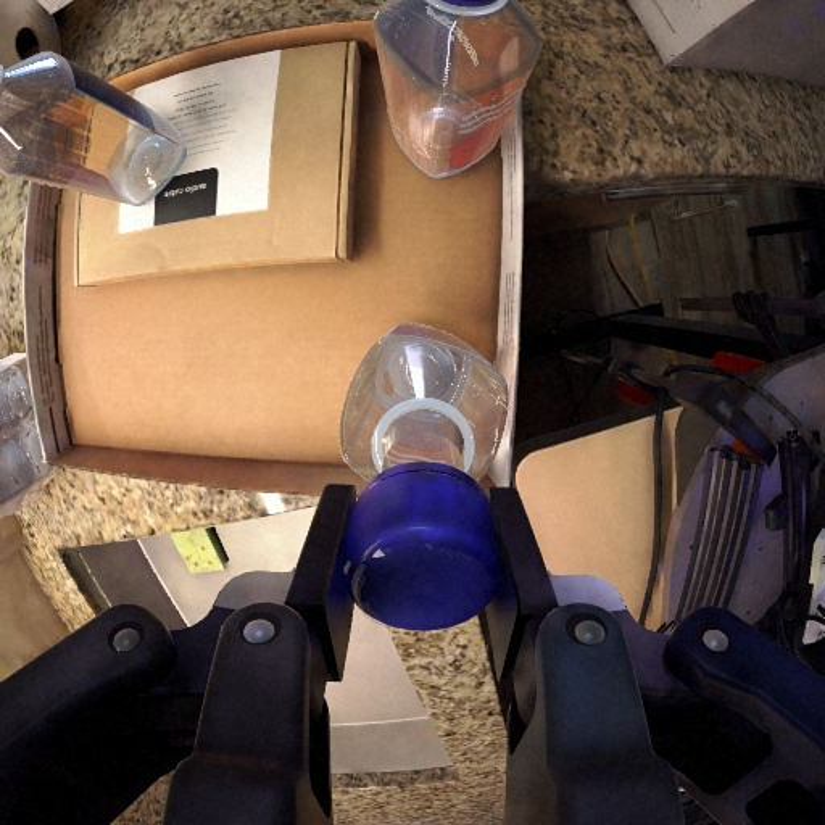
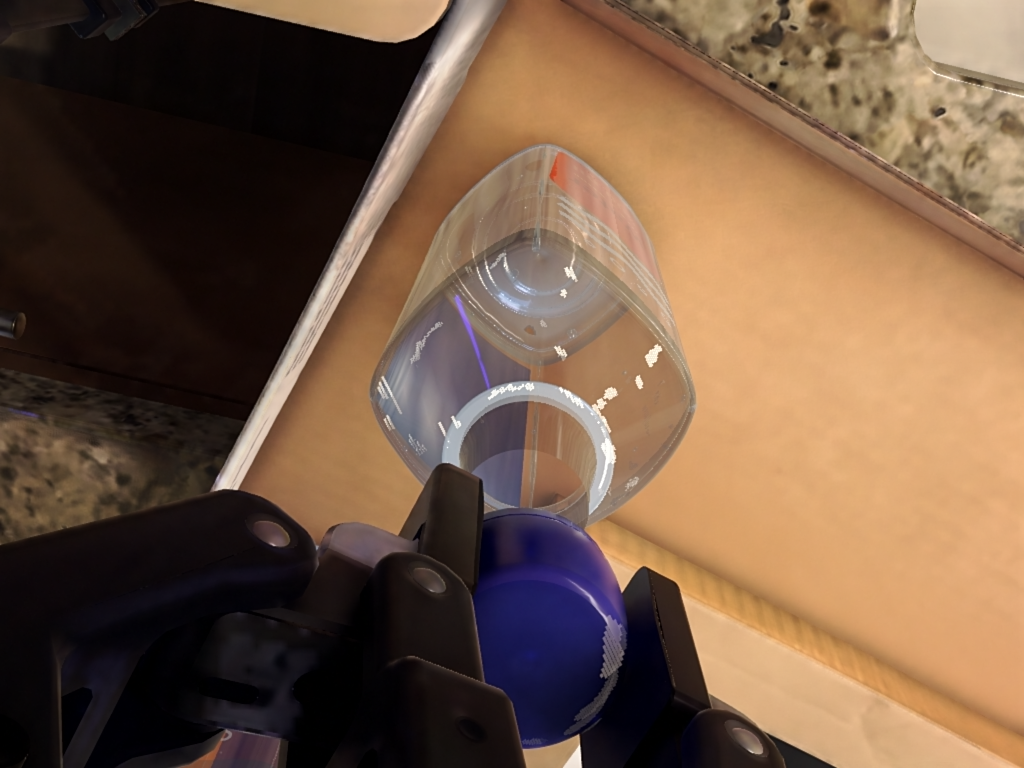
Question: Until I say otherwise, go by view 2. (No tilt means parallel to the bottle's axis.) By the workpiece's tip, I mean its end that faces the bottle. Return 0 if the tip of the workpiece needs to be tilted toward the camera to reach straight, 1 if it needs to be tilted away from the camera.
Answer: 0
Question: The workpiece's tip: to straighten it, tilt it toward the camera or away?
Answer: Toward, by 8°.
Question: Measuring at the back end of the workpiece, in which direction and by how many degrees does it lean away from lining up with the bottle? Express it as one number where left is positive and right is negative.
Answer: -5°
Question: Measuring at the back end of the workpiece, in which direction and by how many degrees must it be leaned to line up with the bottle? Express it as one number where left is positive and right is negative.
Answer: +5°
